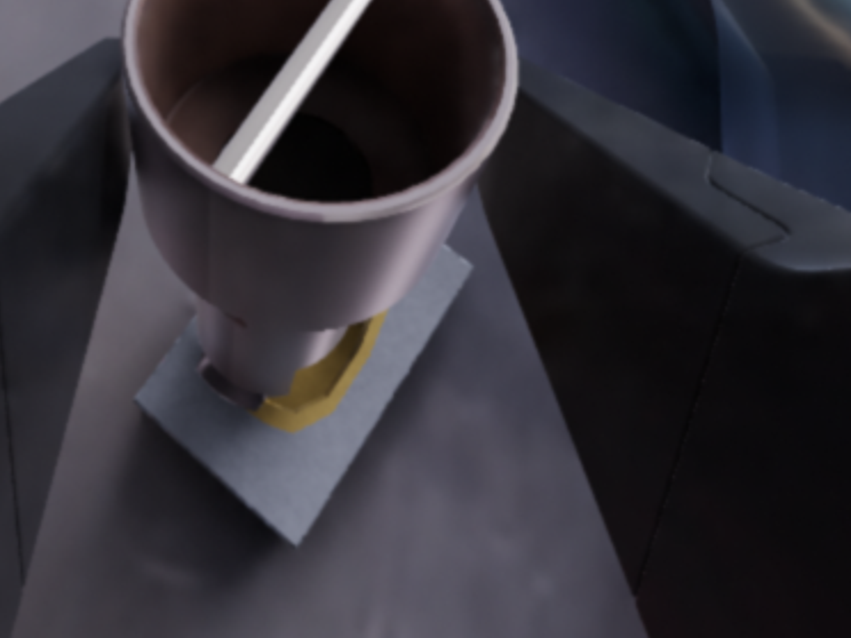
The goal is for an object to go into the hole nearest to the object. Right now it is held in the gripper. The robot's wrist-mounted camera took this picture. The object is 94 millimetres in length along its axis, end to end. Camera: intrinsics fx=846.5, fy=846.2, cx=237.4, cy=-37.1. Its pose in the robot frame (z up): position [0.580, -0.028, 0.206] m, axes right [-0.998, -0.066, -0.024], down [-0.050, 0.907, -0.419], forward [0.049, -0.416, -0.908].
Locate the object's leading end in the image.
(269,318)
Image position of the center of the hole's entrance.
(307,314)
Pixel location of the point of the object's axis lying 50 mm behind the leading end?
(288,206)
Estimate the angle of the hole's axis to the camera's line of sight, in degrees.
4 degrees
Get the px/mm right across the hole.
5.1
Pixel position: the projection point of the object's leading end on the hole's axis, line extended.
(308,313)
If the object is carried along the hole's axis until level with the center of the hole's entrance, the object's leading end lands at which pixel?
(269,319)
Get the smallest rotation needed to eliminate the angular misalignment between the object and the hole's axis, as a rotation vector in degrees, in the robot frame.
[-16, 2, 0]
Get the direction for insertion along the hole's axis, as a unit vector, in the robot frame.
[0.00, 0.00, -1.00]
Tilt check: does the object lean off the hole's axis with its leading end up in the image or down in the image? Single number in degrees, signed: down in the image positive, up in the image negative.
16
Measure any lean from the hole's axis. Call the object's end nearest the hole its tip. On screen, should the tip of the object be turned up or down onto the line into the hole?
up
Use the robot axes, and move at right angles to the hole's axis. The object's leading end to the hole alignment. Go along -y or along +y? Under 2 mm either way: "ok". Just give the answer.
ok
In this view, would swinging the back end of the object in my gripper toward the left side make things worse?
No
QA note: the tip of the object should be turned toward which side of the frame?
Right
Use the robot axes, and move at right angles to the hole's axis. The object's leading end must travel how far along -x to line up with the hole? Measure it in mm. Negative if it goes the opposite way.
7.6
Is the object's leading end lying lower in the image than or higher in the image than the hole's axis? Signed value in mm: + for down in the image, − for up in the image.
0.8
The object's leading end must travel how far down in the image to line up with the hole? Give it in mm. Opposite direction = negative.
-0.8
